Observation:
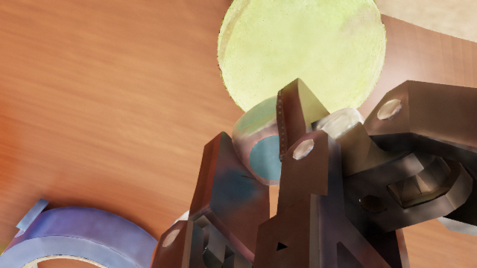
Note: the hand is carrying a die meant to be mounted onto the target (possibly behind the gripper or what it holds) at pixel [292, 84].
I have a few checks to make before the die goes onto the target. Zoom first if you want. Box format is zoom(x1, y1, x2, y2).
zoom(210, 20, 360, 170)
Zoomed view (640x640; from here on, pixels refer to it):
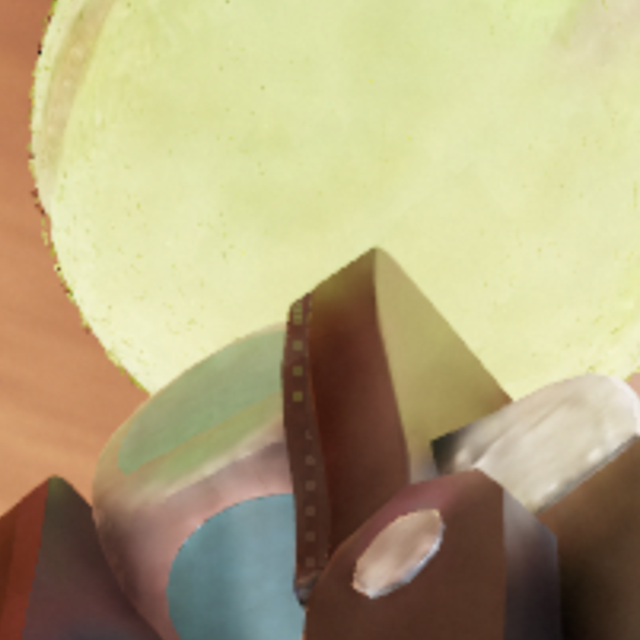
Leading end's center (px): (293, 440)
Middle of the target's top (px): (349, 273)
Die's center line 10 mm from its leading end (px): (288, 504)
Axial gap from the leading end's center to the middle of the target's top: 23.9 mm
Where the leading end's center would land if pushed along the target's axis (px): (326, 292)
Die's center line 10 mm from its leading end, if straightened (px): (277, 513)
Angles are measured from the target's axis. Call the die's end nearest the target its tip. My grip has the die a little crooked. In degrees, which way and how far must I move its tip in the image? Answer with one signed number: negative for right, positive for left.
-3.6°
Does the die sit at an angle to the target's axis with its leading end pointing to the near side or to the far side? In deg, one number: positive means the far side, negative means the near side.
+5.1
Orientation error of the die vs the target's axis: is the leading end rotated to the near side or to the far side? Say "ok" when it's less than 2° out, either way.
Far side
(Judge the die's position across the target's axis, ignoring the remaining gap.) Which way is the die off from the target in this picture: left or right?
left
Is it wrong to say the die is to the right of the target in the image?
Yes
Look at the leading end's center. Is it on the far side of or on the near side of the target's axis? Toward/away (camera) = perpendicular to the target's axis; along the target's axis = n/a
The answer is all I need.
Far side
